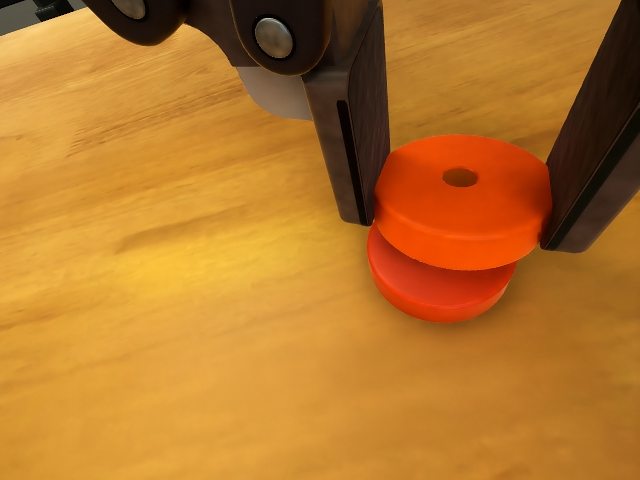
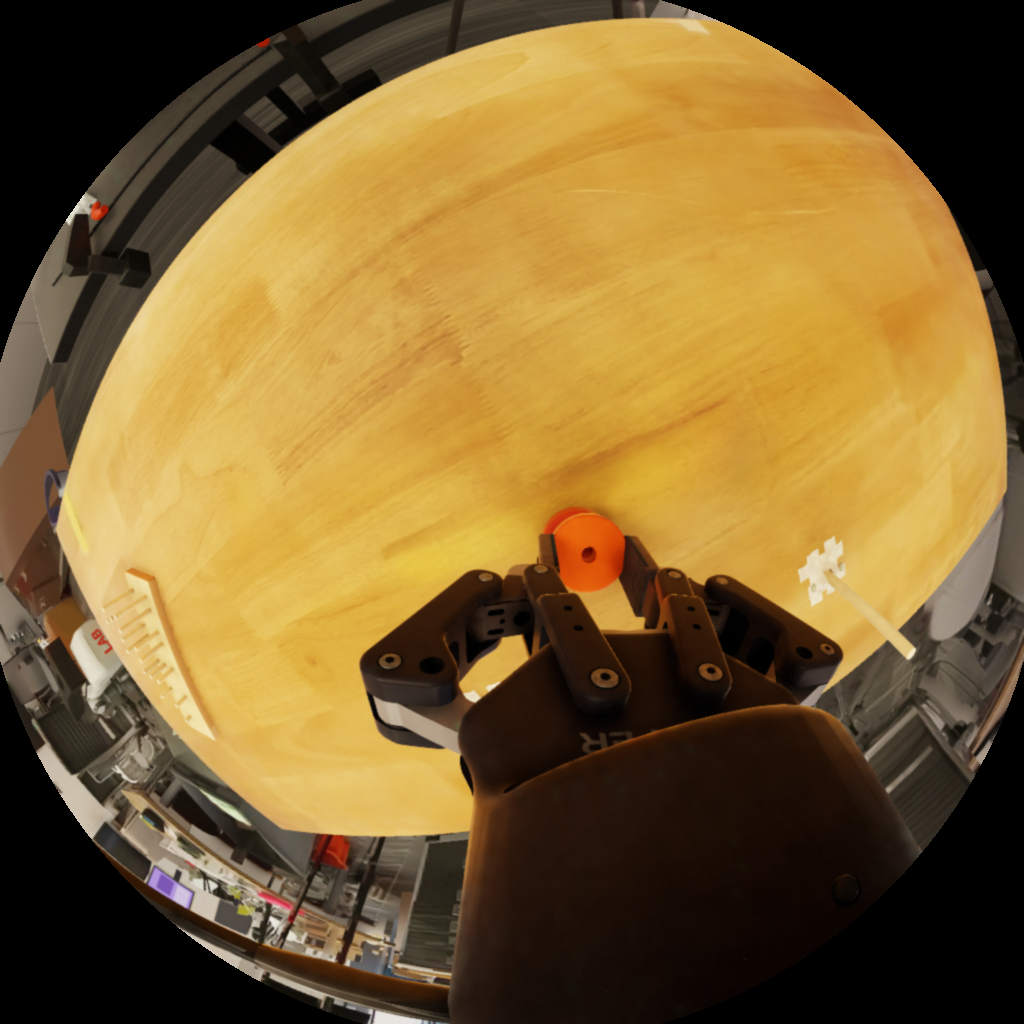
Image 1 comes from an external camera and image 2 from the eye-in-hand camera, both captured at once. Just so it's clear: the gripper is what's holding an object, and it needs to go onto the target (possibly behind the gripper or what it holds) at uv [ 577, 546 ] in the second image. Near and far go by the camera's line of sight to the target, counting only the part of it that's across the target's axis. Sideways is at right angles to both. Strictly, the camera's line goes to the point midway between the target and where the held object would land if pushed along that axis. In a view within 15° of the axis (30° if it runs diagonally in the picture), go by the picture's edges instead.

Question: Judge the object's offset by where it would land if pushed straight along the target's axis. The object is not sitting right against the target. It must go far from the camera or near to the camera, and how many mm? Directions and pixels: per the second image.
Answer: Far from the camera, by 0.6 mm.

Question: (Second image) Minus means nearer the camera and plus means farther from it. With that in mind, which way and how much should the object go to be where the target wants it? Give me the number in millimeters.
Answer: +0.6 mm

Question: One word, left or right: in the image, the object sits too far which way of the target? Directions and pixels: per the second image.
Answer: right

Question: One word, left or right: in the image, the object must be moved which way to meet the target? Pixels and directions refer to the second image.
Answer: left

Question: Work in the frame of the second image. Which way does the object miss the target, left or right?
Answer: right

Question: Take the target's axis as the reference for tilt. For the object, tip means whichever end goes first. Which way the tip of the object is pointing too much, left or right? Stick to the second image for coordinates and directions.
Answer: It points too much to the left.

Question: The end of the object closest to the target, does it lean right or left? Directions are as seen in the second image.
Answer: It leans left.

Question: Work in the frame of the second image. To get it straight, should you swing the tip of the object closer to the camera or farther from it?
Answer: closer

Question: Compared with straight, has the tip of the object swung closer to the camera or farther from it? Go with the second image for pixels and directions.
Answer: farther

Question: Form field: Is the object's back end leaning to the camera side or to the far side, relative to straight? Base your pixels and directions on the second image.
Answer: The back end leans 10° to the camera side.
